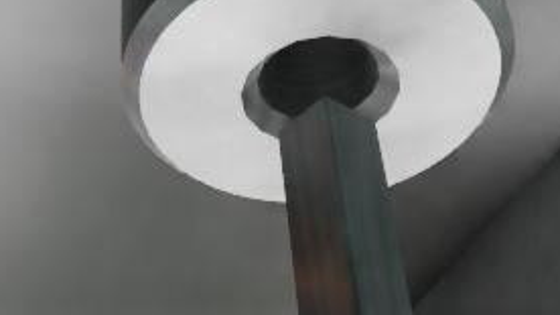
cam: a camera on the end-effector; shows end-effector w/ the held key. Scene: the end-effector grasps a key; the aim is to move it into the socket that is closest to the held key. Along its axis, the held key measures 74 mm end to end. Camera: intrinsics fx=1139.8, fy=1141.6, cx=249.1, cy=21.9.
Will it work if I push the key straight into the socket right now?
Yes. It's lined up and straight, so guide it straight in.
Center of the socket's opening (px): (320, 92)
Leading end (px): (326, 125)
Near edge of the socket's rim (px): (312, 41)
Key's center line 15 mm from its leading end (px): (344, 243)
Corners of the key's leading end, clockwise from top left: (273, 131), (323, 91), (378, 119), (328, 157)
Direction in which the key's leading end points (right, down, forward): [-0.07, -0.71, 0.70]
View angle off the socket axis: 49°
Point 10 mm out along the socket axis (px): (332, 163)
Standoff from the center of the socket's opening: 5 mm
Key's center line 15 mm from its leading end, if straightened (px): (345, 242)
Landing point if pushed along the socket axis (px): (320, 91)
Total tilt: 1°
